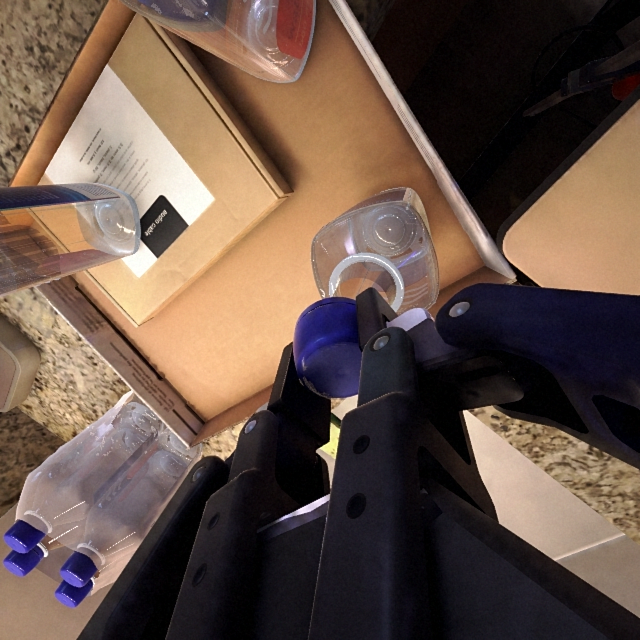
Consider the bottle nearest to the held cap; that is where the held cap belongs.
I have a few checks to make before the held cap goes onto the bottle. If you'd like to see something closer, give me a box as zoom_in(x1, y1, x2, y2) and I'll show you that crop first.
zoom_in(290, 260, 430, 400)
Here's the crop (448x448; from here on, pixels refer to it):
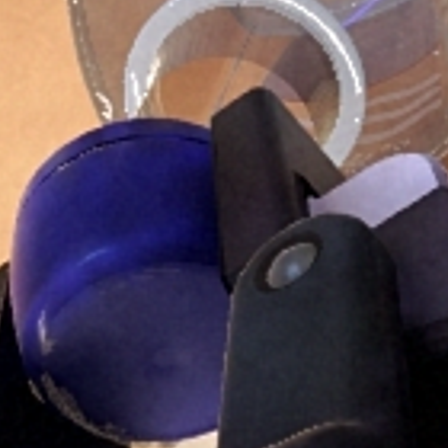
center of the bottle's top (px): (221, 146)
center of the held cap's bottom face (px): (143, 222)
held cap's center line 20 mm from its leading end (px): (163, 345)
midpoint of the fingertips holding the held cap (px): (169, 244)
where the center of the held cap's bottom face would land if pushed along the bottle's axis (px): (166, 175)
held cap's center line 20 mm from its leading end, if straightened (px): (100, 310)

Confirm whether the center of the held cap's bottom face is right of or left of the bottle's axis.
left

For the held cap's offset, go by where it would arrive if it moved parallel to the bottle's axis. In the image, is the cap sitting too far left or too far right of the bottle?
Left

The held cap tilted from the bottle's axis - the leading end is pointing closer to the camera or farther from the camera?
closer

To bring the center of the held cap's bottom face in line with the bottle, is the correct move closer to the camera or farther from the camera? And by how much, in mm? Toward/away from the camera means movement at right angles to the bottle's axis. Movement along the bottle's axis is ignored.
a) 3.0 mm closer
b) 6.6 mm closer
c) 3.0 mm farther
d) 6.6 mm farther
b

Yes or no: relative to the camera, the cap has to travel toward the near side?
Yes
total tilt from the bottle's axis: 21.2°
